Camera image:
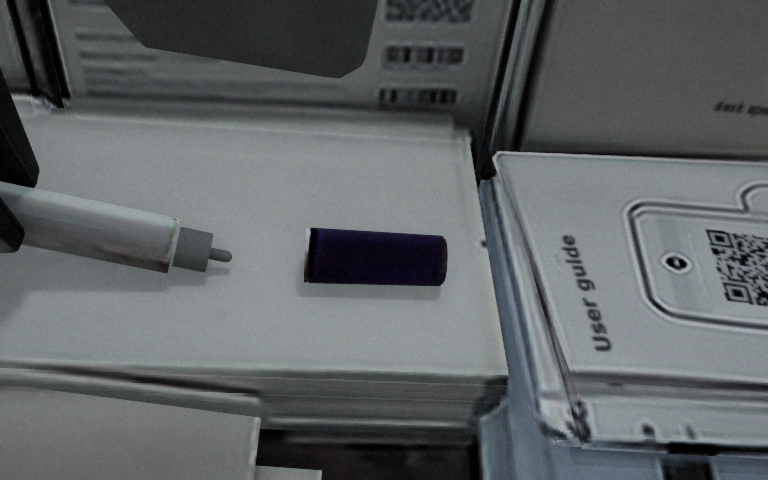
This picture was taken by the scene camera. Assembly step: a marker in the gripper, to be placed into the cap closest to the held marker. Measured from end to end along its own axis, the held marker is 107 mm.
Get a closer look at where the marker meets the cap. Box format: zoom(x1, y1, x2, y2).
zoom(30, 50, 350, 370)
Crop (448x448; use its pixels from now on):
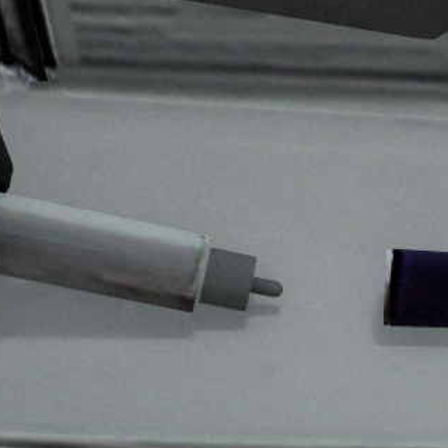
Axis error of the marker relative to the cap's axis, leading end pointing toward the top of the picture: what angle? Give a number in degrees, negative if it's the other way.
-9
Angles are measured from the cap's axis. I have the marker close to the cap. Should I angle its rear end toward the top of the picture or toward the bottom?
Bottom
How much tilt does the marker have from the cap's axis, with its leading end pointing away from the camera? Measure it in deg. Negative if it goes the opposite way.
11
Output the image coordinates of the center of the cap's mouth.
[385, 286]
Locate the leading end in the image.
[282, 290]
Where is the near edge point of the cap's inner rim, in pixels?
[384, 286]
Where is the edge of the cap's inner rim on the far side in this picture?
[386, 287]
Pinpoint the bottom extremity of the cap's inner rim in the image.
[384, 319]
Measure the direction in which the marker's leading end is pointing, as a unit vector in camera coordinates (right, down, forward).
[0.94, 0.21, 0.26]
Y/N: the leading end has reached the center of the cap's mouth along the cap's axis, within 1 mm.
no
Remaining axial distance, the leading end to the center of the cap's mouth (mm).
17.1 mm
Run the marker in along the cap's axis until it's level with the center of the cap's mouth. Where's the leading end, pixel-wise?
[385, 295]
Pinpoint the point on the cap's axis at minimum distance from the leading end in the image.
[281, 282]
